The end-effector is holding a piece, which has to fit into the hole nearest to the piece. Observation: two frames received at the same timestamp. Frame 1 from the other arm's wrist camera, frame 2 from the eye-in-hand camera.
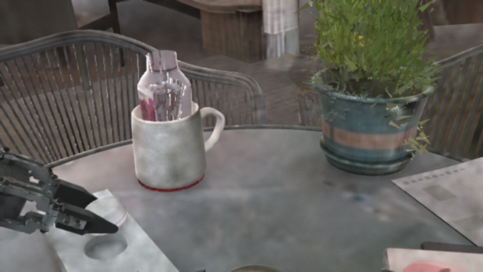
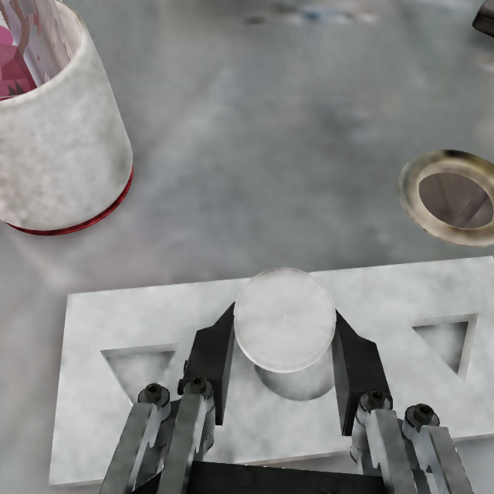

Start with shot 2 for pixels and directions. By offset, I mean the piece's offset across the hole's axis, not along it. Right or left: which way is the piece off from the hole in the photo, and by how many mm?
Left, 10 mm

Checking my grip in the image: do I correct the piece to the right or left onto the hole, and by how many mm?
Right, 10 mm

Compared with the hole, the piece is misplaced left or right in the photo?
Left

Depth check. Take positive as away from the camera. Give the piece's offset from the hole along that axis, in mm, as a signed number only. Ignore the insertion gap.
+4

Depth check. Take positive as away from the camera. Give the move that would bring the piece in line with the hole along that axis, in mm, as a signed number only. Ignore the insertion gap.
-4

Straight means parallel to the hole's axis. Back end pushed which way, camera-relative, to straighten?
Away from the camera.

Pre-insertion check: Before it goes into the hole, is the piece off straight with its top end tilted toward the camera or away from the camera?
Its top end is tilted 13° toward the camera.
